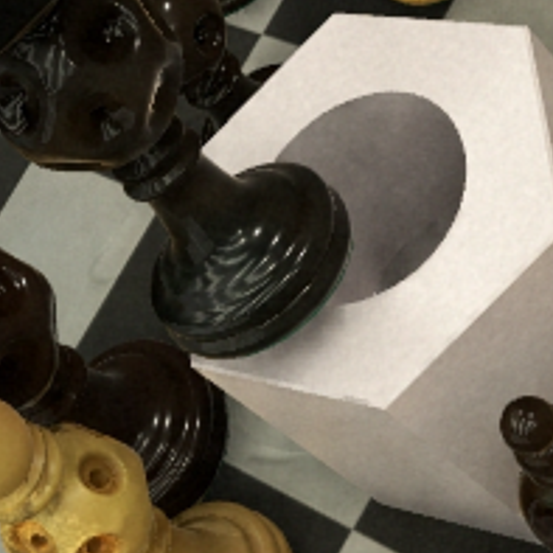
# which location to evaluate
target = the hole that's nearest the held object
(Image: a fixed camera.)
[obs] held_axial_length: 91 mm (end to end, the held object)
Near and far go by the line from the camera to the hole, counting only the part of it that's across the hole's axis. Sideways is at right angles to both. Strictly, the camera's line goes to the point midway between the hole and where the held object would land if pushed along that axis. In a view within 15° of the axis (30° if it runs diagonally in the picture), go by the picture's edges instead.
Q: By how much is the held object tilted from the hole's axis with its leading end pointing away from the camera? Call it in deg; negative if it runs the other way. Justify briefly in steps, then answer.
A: Leading end at (262, 274)
50 mm back along its center line: (60, 51)
If it were straight, that would be at (62, 111)
The difference has a component of 48.7 px further from the camera
At about 5.02 px/mm, that's 48.7 / 5.02 = 9.7 mm
Its tail end leans asin(9.7 / 50) = 11° that way, so its leading end points nearer to the camera
=> -11
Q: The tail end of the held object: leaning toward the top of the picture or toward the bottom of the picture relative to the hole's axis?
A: Up
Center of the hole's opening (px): (355, 196)
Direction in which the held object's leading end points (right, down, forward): [0.56, 0.61, 0.56]
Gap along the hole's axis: 4.9 mm
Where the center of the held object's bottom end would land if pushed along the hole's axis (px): (279, 289)
